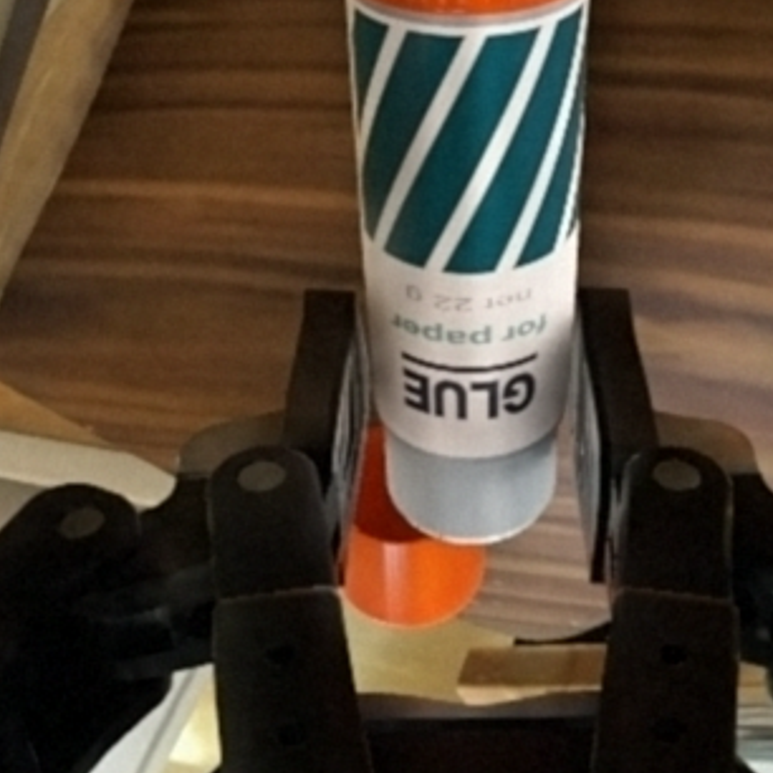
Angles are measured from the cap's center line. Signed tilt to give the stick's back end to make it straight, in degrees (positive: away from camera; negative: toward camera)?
-5°
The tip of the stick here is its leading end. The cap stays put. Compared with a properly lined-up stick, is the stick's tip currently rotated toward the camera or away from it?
The tip is rotated 5° toward the camera.
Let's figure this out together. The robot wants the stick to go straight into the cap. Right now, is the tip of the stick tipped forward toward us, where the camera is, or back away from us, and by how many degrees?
Forward toward us, 5 degrees.
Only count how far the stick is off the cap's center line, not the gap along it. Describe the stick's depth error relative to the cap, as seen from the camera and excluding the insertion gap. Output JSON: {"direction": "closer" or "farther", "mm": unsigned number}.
{"direction": "closer", "mm": 17}
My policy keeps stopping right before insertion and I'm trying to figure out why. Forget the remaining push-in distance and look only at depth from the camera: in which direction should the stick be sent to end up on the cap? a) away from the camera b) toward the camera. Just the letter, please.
a
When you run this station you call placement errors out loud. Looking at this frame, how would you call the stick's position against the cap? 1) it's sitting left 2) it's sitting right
2
